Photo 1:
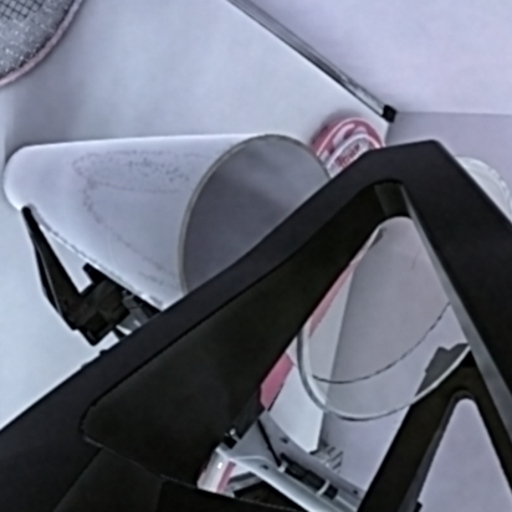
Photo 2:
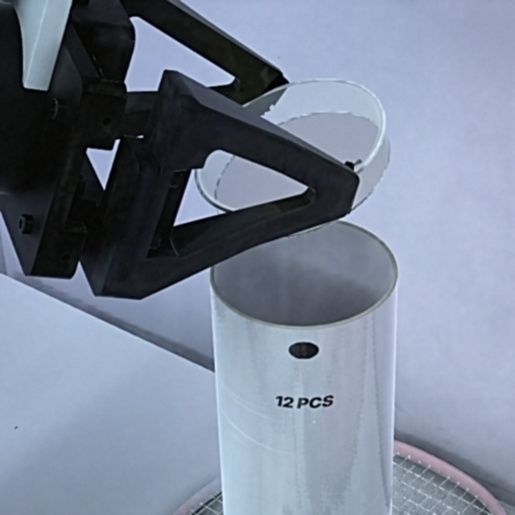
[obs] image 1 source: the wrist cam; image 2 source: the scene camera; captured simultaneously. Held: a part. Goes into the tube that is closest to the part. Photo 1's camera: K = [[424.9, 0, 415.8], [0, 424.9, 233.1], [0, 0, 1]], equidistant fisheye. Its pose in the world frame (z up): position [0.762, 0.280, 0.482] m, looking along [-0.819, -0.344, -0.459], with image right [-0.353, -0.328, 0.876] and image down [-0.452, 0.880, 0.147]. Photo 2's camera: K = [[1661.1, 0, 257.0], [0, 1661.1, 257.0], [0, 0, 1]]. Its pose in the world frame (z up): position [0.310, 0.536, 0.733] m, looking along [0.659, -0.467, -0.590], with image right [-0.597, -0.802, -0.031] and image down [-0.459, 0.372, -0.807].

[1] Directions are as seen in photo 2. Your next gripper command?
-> Tilt the part's rear end 18 deg right and 6 deg away from the camera, pivoting on its leading end. Shift the part 1 mm away from the camera. Then push it straight in.
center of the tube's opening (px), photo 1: [273, 246]
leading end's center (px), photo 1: [389, 276]
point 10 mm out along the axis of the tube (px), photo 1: [297, 252]
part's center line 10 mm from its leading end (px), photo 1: [418, 295]
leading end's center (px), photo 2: [301, 173]
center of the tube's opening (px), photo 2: [303, 269]
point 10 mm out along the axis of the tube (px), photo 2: [302, 246]
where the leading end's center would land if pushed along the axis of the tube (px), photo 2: [303, 271]
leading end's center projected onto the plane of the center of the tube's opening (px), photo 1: [274, 248]

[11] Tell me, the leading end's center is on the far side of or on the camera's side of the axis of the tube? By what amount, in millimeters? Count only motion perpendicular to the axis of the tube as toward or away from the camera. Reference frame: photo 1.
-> far side, 1 mm

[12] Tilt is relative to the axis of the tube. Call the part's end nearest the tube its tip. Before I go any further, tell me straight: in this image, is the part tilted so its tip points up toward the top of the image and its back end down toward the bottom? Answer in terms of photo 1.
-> Yes
